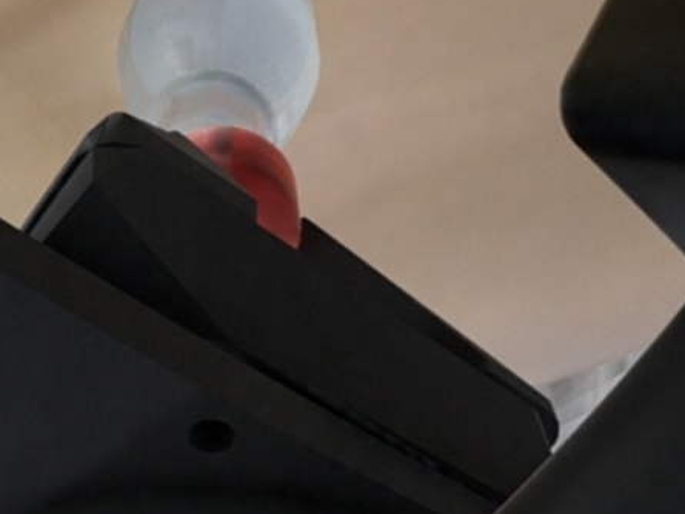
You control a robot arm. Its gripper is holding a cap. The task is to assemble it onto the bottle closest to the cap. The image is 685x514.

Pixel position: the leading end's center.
(223, 195)
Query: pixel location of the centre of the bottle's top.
(208, 161)
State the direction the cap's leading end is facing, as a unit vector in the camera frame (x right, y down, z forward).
[0.02, -0.54, 0.84]
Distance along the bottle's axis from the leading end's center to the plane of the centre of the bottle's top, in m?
0.009 m
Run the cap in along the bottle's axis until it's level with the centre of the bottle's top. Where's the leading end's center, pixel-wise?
(224, 176)
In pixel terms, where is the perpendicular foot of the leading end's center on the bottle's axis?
(207, 180)
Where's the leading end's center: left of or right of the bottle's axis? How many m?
right, 0.004 m
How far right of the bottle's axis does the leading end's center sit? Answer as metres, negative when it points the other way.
0.004
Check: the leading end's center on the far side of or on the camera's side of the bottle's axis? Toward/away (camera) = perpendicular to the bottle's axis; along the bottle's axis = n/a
far side
